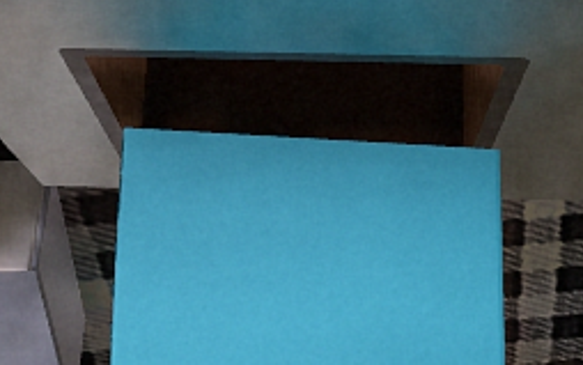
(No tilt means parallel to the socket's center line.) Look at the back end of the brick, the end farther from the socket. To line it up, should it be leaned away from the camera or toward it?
Toward it
